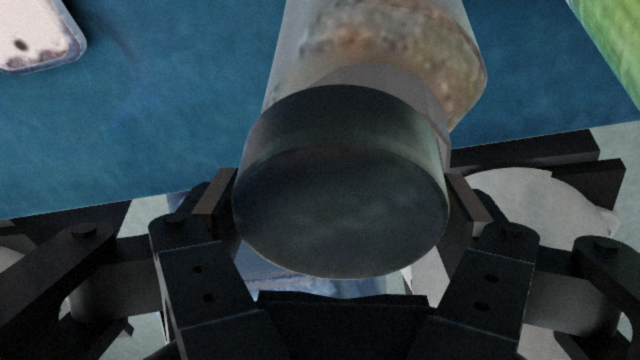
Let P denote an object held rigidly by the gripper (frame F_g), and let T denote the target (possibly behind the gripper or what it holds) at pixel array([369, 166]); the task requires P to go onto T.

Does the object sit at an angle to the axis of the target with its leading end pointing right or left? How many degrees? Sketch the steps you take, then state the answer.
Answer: Leading end at (340, 163)
20 mm back along its center line: (339, 212)
If it were straight, that would be at (339, 211)
The difference has a component of 0.3 px right
At about 3.46 px/mm, that's 0.3 / 3.46 = 0.1 mm
Its tail end leans asin(0.1 / 20) = 0° that way
Answer: 0°
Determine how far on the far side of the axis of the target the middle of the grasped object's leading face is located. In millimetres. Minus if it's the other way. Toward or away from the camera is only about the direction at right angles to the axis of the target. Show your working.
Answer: Leading end at (340, 163), target at (369, 166)
Gap along the axis ≈ 6.7 mm
Pushed straight on, it lands at (340, 149)
Its miss has a component of 17.6 px to the near side
Scale that way ≈ 2.19 px/mm
Offset = 17.6 / 2.19 = 8.0 mm
Answer: -8.0
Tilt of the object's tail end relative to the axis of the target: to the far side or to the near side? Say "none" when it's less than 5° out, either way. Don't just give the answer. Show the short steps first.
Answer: If it were straight, the object would be seen about 44° from end-on
It's seen about 44° from end-on
Its tail end leans 44 - 44 = 0°
Answer: none
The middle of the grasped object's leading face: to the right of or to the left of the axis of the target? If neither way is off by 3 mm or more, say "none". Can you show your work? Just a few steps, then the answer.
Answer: Leading end at (340, 163), target at (369, 166)
Gap along the axis ≈ 6.7 mm
Pushed straight on, it lands at (340, 149)
Its miss has a component of 28.1 px left
Scale that way ≈ 3.02 px/mm
Offset = 28.1 / 3.02 = 9.3 mm
Answer: left
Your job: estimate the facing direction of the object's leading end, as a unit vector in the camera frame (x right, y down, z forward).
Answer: [0.04, -0.72, 0.69]
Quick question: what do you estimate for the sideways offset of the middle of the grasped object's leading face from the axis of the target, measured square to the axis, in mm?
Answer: 12.3 mm
